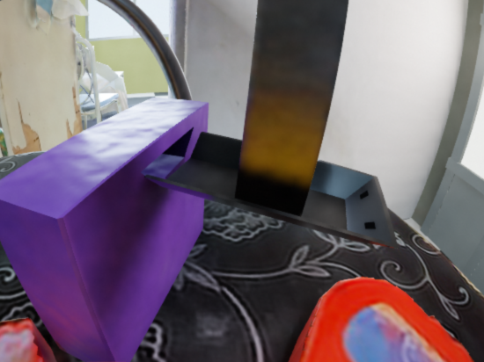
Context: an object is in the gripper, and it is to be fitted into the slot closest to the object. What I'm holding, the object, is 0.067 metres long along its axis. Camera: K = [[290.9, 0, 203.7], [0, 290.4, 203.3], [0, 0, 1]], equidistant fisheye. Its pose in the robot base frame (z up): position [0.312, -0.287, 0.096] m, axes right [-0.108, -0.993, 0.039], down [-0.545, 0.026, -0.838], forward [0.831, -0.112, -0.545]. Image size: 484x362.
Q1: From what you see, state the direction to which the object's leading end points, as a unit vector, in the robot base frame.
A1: [0.47, 0.88, 0.04]
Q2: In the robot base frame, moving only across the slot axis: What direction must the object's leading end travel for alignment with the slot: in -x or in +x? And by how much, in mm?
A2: -x, 0.7 mm
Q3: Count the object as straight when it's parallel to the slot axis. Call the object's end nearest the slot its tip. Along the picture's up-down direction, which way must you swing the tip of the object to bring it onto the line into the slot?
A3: Downward
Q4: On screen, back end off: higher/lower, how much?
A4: Lower, 4°
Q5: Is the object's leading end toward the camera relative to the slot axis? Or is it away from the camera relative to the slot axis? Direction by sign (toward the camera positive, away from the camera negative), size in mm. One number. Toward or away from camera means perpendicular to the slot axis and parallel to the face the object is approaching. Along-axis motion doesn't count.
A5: -1.3
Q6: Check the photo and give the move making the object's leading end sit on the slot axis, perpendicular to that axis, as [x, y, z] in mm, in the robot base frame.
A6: [-0.7, 0.3, 1.4]
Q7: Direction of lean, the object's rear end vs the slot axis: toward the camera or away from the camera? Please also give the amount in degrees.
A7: Toward, 3 degrees
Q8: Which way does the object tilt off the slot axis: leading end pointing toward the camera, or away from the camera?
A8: Away
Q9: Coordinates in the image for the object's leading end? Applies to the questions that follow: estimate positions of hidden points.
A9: x=177, y=161
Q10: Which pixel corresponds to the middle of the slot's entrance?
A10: x=172, y=157
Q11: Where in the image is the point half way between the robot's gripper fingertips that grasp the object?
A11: x=272, y=195
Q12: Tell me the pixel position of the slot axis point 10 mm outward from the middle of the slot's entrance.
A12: x=201, y=162
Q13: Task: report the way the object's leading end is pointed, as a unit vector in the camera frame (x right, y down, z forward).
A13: [-0.93, -0.27, 0.27]
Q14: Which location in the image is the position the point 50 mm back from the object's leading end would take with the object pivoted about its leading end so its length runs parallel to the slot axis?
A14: x=332, y=190
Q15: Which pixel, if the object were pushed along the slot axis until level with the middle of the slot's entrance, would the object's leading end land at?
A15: x=173, y=160
